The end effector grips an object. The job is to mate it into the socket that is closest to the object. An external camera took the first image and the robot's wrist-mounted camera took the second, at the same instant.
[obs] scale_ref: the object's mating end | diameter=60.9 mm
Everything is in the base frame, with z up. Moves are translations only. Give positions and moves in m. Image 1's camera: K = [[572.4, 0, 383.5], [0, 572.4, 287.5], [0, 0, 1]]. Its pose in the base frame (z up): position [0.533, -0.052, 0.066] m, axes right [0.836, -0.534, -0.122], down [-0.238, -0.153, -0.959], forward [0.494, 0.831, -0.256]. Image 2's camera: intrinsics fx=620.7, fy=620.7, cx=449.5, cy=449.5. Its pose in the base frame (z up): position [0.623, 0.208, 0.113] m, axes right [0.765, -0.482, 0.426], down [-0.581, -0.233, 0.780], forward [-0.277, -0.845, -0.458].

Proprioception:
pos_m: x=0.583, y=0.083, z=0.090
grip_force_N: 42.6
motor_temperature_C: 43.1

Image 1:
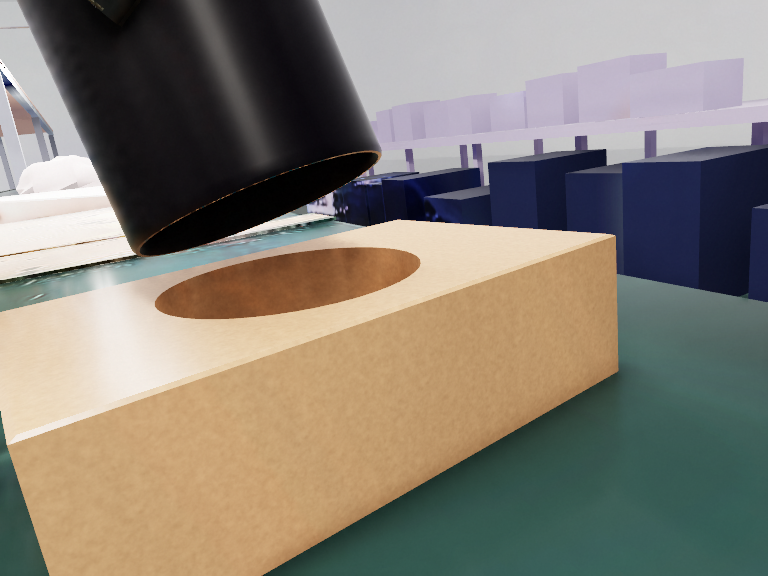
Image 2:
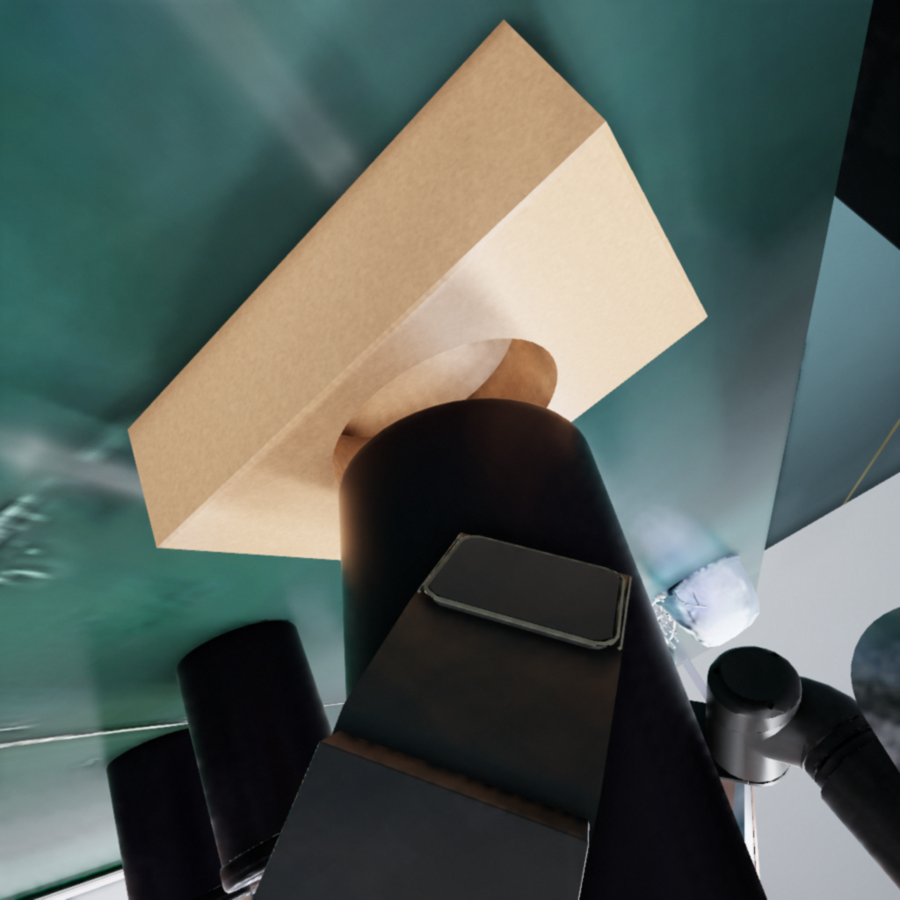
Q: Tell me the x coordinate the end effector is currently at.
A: 0.583 m
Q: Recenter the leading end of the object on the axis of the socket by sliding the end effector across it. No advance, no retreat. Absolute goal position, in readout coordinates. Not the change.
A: x=0.586, y=0.081, z=0.090
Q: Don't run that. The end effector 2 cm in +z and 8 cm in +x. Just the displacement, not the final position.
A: x=0.080, y=0.000, z=0.020
